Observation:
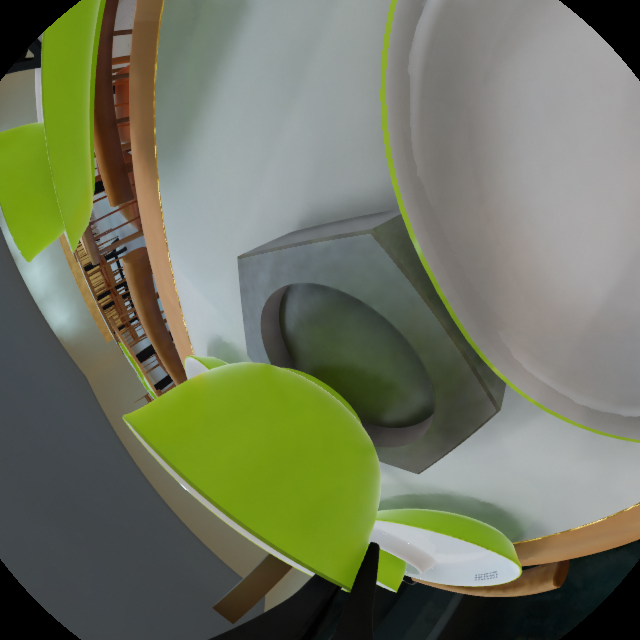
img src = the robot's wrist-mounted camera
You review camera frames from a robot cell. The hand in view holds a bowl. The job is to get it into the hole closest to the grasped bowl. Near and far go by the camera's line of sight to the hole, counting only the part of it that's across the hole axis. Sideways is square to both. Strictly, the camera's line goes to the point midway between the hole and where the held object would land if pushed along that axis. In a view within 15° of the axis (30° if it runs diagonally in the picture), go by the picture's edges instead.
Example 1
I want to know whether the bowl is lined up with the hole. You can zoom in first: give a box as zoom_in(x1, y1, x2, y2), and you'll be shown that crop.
zoom_in(130, 220, 510, 600)
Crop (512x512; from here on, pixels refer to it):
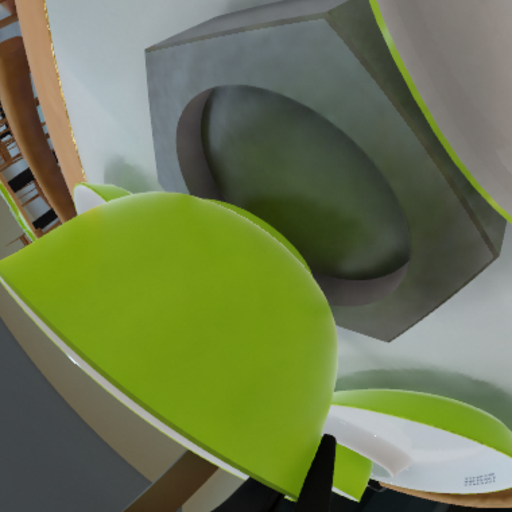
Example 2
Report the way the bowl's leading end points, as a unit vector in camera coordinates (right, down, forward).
[0.49, -0.50, 0.71]
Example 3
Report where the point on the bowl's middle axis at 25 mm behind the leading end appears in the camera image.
(202, 311)
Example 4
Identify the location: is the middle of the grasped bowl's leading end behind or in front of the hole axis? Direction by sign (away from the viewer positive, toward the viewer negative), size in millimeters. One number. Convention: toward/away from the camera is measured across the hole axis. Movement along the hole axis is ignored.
30.8
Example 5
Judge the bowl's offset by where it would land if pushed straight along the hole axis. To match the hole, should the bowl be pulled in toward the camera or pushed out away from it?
Pulled in
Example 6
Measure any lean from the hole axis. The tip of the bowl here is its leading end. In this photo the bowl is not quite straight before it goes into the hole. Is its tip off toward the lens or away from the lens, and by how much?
Away from the lens, 6°
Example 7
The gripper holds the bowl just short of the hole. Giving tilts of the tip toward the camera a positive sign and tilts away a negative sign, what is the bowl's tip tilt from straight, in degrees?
-6°
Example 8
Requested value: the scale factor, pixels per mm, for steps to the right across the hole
3.2
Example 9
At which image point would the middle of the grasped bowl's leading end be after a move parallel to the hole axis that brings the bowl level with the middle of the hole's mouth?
(251, 250)
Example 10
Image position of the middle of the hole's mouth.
(275, 214)
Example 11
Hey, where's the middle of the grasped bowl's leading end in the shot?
(240, 262)
